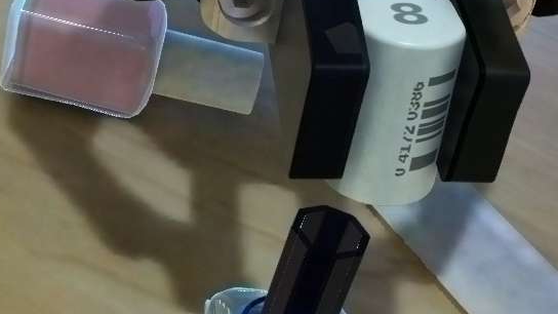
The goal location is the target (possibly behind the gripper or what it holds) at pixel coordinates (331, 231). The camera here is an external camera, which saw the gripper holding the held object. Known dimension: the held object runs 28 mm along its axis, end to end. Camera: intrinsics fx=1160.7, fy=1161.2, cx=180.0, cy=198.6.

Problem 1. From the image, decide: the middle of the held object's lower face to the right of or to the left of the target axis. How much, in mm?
right, 3.1 mm
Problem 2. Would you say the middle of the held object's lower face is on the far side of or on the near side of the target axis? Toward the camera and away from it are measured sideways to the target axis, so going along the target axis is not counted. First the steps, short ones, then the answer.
Leading end at [376, 171], target at [331, 231]
Gap along the axis ≈ 16.1 mm
Pushed straight on, it lands at [345, 248]
Its miss has a component of 10.3 px to the near side
Scale that way ≈ 3.73 px/mm
Offset = 10.3 / 3.73 = 2.8 mm
Answer: near side
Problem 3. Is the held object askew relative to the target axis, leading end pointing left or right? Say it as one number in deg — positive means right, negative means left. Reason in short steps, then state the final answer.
Leading end at [376, 171]
20 mm back along its center line: [398, 60]
If it were straight, that would be at [419, 63]
The difference has a component of 20.5 px left
At about 7.04 px/mm, that's 20.5 / 7.04 = 2.9 mm
Its top leans asin(2.9 / 20) = 8° that way, so its leading end points right
Answer: 8
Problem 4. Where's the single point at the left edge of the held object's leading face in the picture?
[320, 157]
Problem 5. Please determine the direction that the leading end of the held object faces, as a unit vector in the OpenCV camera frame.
[-0.06, 0.79, 0.61]
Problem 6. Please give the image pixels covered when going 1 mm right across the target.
6.1
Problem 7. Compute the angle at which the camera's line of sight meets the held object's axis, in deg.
55°
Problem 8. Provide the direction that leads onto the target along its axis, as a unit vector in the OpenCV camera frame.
[-0.21, 0.76, 0.62]
